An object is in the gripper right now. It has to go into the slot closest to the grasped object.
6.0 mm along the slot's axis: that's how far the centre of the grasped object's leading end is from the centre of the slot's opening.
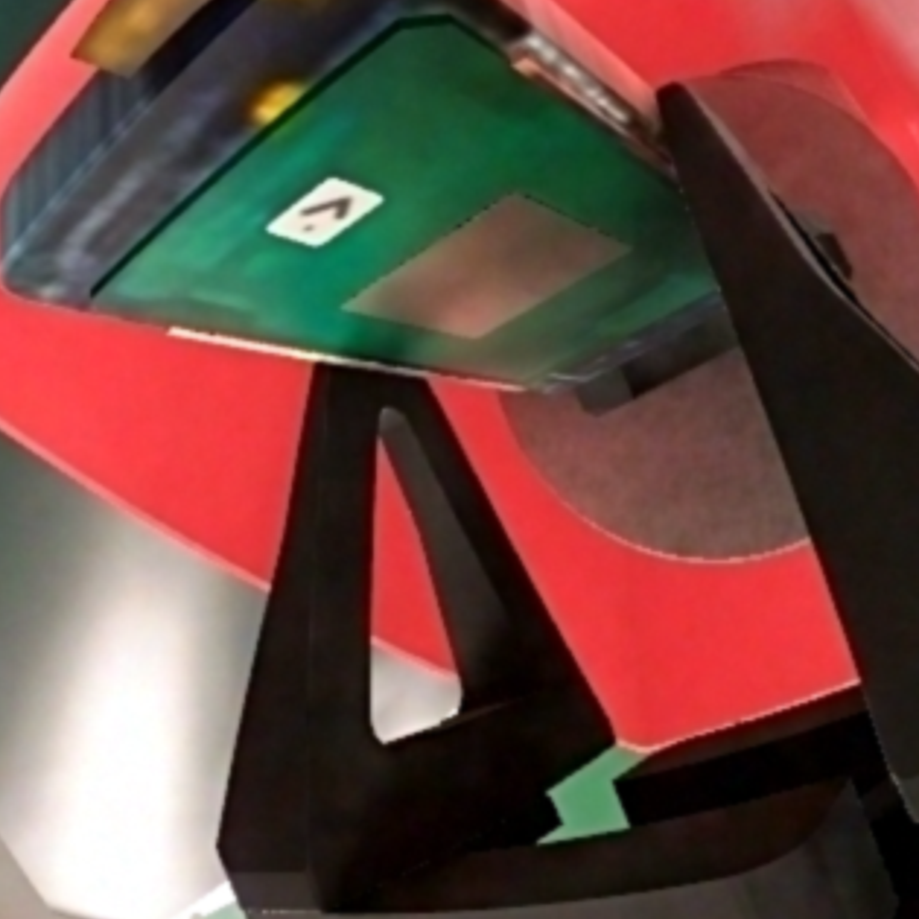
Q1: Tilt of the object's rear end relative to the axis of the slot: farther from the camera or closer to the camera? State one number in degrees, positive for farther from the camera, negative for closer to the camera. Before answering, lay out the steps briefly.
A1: Leading end at [671, 307]
50 mm back along its center line: [520, 247]
If it were straight, that would be at [536, 280]
The difference has a component of 23.2 px farther from the camera
At about 6.49 px/mm, that's 23.2 / 6.49 = 3.6 mm
Its rear end leans asin(3.6 / 50) = 4° that way, so its leading end points closer to the camera
=> 4
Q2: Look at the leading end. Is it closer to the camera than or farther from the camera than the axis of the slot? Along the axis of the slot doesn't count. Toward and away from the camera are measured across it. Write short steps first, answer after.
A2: Leading end at [671, 307], slot at [698, 314]
Gap along the axis ≈ 6.0 mm
Pushed straight in, it lands at [682, 309]
Its miss has a component of 16.7 px farther from the camera
Scale that way ≈ 4.96 px/mm
Offset = 16.7 / 4.96 = 3.4 mm
=> Farther
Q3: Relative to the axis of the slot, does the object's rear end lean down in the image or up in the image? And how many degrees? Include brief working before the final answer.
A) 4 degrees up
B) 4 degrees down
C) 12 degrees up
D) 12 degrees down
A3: Leading end at [671, 307]
50 mm back along its center line: [520, 247]
If it were straight, that would be at [536, 280]
The difference has a component of 29.4 px up in the image
At about 7.58 px/mm, that's 29.4 / 7.58 = 3.9 mm
Its rear end leans asin(3.9 / 50) = 4° that way, so its leading end points down in the image
=> A
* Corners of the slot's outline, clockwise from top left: [554, 343], [815, 197], [858, 281], [588, 422]
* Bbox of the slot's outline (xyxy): [554, 197, 858, 422]
